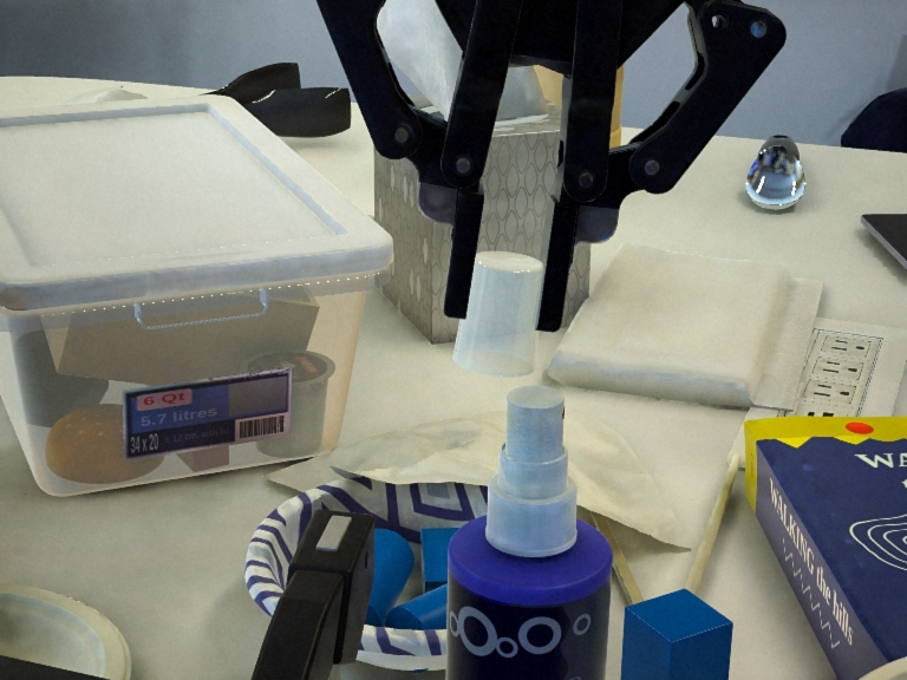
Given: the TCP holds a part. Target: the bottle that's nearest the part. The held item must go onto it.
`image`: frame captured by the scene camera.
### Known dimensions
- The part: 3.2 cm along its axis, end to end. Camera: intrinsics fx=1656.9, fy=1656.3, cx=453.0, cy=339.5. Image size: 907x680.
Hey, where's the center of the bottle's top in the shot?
(535, 395)
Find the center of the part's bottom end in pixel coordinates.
(493, 363)
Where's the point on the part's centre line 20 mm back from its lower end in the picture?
(503, 298)
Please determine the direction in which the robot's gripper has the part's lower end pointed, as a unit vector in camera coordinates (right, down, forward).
[-0.13, 0.95, 0.30]
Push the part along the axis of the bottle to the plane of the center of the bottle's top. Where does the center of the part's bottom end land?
(492, 396)
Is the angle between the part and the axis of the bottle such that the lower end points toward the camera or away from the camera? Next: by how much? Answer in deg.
5 degrees toward
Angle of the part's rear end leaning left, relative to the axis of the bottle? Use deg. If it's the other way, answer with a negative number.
-6
